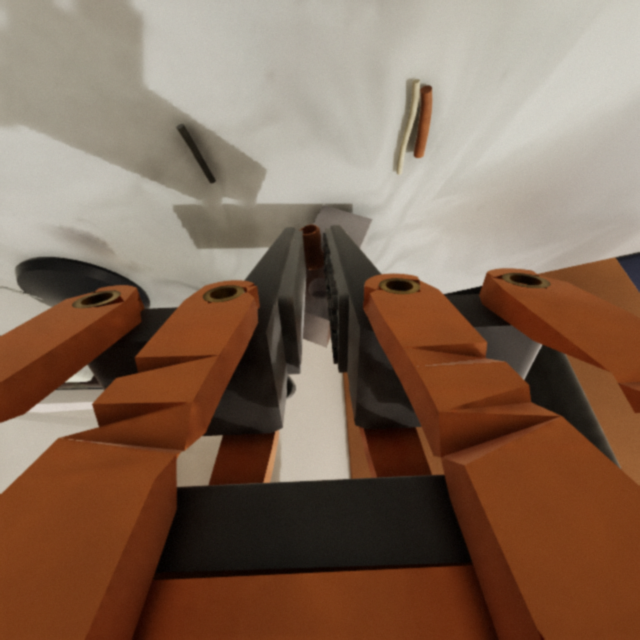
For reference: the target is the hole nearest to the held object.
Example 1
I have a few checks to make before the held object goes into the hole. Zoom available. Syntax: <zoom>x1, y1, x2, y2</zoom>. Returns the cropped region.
<zoom>250, 220, 350, 320</zoom>
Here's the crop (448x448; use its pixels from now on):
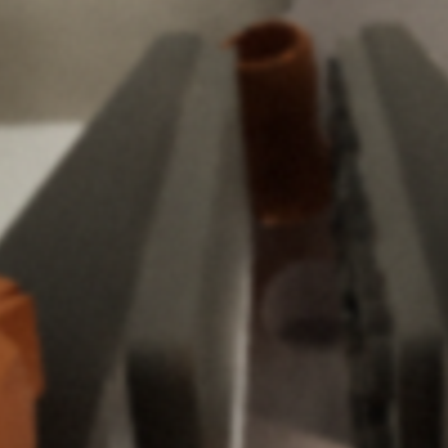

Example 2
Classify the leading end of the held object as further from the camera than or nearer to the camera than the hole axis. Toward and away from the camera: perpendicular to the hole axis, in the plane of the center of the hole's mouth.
Further

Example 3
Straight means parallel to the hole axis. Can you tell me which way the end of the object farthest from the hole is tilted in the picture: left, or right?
Left

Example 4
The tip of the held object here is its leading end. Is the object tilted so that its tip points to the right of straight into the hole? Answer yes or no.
yes

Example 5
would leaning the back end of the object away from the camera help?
no

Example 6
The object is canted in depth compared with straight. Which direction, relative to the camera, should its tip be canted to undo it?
Away from the camera
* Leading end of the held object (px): [295, 203]
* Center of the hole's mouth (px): [316, 302]
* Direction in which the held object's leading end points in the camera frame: [0.14, 0.63, 0.76]
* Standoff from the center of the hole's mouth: 3.7 mm
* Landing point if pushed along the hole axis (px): [295, 226]
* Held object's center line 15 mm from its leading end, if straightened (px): [294, 93]
